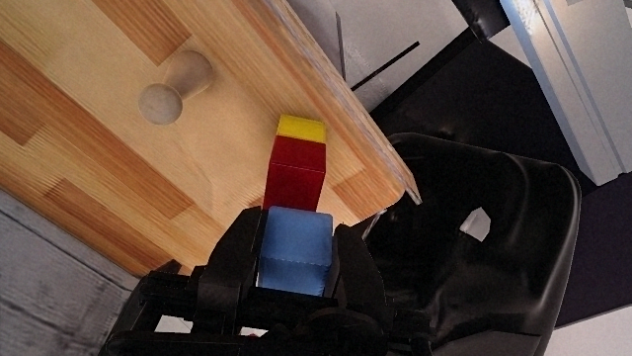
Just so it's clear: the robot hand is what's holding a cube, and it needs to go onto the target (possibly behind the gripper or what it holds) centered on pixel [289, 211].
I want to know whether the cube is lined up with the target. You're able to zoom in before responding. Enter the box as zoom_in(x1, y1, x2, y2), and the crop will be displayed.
zoom_in(190, 60, 450, 320)
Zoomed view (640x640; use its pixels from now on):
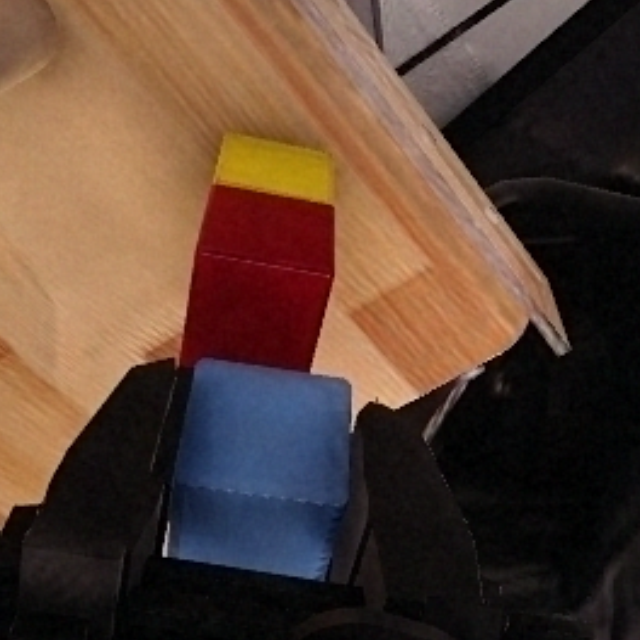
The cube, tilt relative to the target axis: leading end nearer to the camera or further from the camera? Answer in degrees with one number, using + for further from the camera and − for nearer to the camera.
-8
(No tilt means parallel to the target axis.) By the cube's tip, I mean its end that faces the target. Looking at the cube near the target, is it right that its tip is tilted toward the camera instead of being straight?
Yes
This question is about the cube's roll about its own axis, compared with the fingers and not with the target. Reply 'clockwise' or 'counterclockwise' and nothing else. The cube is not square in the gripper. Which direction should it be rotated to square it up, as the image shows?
clockwise
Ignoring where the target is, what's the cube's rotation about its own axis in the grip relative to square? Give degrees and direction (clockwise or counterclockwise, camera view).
2° counterclockwise
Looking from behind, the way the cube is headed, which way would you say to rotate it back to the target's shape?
Clockwise.
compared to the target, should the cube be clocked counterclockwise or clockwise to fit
clockwise
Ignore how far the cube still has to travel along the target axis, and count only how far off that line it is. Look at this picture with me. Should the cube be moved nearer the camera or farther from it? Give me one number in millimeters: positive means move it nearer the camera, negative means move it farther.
-7.6 mm
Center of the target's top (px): x=244, y=371
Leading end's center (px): x=266, y=415
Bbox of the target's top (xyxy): [164, 247, 336, 474]
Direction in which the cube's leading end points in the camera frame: [0.05, -0.67, 0.74]
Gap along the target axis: 22.0 mm
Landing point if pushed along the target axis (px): x=272, y=347
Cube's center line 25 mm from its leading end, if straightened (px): x=257, y=512
